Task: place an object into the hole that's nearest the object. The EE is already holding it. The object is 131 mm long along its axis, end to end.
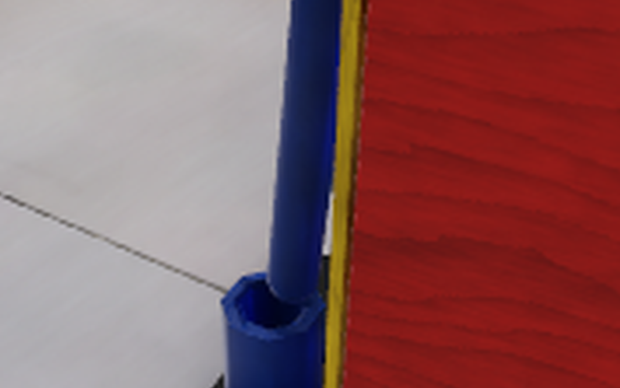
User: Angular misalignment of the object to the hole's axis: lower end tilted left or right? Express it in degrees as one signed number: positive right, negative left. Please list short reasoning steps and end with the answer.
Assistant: Lower end at (291, 289)
50 mm back along its center line: (318, 61)
If it were straight, that would be at (295, 48)
The difference has a component of 23.2 px right
At about 6.8 px/mm, that's 23.2 / 6.8 = 3.4 mm
Its back end leans asin(3.4 / 50) = 4° that way, so its lower end points left
Answer: -4

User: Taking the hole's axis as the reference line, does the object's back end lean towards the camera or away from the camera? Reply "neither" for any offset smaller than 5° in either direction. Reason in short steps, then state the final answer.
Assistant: If it were straight, the object would be seen about 46° from end-on
It's seen about 43° from end-on
Its back end leans 46 - 43 = 3° towards the camera, so its lower end points away from the camera
Answer: neither

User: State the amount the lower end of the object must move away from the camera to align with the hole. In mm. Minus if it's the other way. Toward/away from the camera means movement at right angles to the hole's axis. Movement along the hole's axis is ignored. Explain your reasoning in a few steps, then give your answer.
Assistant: Lower end at (291, 289), hole at (273, 302)
Gap along the axis ≈ 3.9 mm
Pushed straight in, it lands at (291, 305)
Its miss has a component of 3.3 px towards the camera
Scale that way ≈ 3.75 px/mm
Offset = 3.3 / 3.75 = 0.9 mm
Answer: 0.9

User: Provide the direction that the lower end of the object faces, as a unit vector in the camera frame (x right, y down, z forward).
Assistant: [-0.21, 0.75, 0.63]
